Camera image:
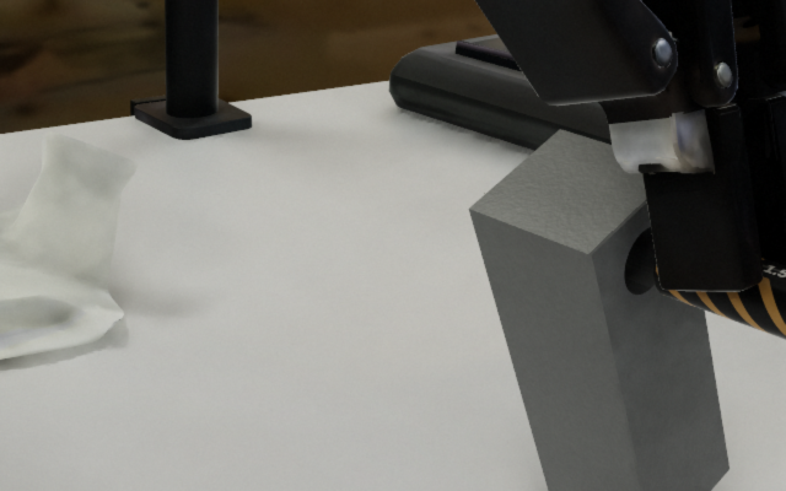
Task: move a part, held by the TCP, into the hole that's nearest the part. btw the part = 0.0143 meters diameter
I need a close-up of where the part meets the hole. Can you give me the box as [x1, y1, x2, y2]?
[536, 180, 786, 430]
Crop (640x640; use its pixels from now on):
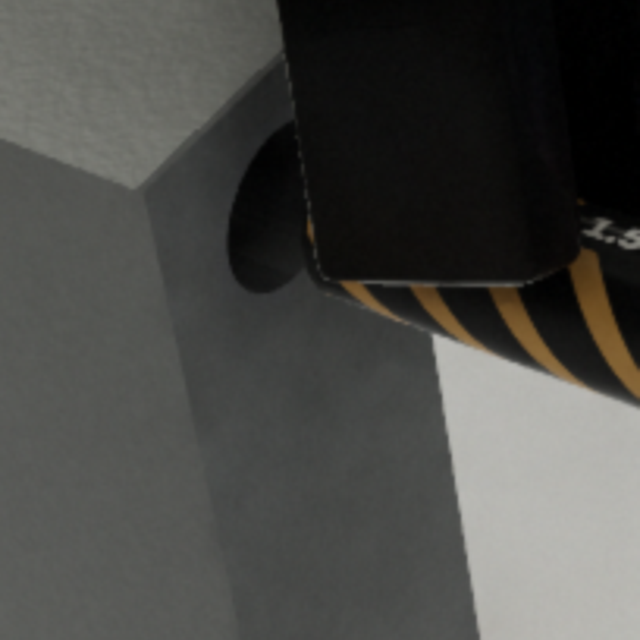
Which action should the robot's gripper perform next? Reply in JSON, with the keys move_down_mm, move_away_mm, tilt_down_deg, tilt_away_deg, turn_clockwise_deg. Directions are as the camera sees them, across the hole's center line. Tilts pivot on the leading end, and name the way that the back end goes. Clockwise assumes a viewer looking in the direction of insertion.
{"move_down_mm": 1.4, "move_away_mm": 2.9, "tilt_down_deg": 1, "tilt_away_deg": 0, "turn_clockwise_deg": 0}
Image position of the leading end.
(346, 212)
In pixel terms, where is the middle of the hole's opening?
(284, 205)
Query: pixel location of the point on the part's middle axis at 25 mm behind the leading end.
(604, 301)
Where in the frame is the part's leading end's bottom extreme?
(318, 291)
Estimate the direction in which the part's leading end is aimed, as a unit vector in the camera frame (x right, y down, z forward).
[-0.70, -0.28, 0.66]
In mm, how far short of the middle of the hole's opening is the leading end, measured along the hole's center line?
7.7 mm
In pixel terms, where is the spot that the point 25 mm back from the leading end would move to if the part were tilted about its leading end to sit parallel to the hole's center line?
(601, 306)
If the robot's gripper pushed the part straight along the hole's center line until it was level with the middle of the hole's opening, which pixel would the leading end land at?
(273, 185)
